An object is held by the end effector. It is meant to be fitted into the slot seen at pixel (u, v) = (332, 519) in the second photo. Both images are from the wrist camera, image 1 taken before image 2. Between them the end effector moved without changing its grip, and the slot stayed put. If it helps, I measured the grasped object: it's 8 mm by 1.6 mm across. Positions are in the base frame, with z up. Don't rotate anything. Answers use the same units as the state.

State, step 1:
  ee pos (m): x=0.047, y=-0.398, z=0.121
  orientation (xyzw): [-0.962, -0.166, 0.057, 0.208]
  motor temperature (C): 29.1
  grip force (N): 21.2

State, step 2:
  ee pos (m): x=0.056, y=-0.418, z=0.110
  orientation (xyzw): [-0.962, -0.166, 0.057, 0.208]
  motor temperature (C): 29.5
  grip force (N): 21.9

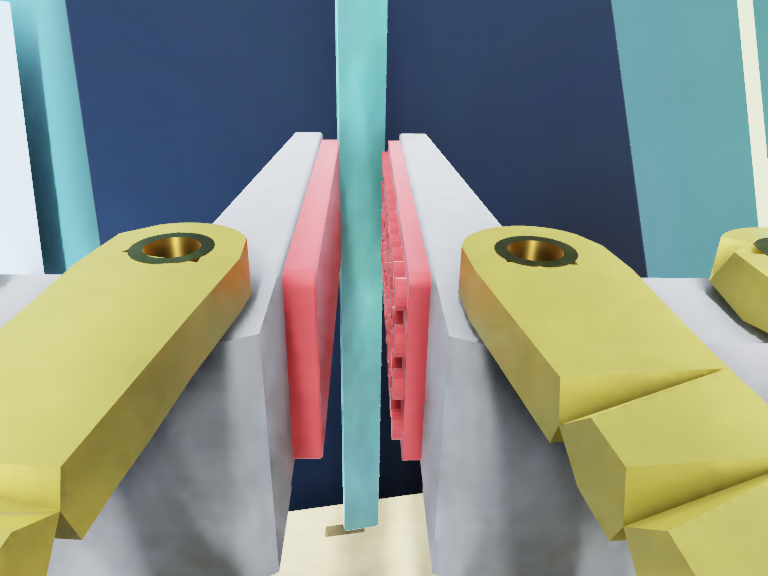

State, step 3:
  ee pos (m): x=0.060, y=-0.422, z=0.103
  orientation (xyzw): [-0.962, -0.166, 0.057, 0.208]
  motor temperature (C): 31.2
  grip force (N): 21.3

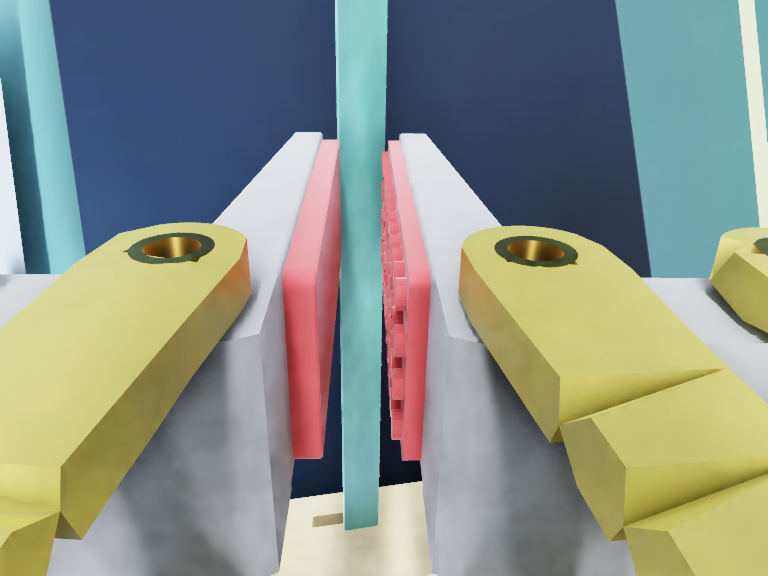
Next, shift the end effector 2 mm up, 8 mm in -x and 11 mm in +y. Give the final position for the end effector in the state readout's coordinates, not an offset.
x=0.052, y=-0.411, z=0.105
